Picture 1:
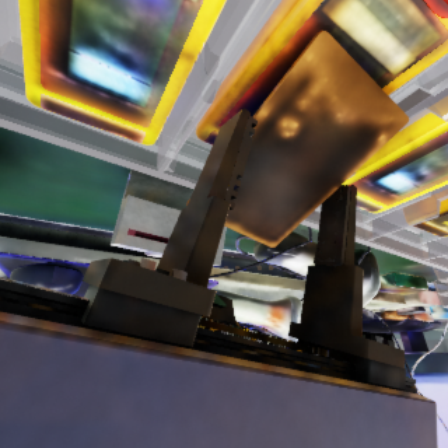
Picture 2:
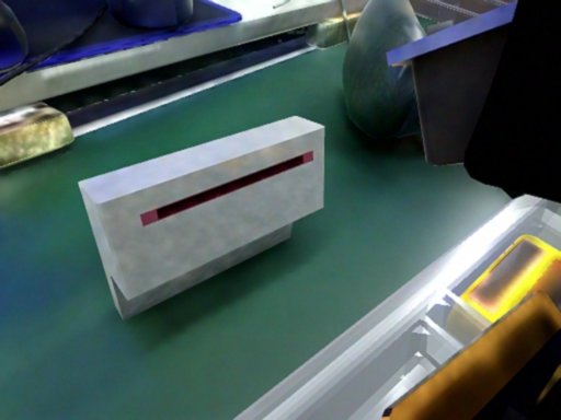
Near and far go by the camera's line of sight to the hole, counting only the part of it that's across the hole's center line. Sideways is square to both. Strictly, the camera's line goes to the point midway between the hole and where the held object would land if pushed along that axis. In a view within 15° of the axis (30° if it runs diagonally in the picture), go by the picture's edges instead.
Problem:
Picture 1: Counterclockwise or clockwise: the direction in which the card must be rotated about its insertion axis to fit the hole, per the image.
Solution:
counterclockwise

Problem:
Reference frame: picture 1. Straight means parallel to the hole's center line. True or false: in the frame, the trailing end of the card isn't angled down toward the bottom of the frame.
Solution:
True

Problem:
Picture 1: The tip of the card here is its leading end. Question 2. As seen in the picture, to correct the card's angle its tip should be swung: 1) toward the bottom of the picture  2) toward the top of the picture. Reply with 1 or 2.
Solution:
2

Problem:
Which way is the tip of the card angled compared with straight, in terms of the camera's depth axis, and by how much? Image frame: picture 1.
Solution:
Toward the camera, 21°
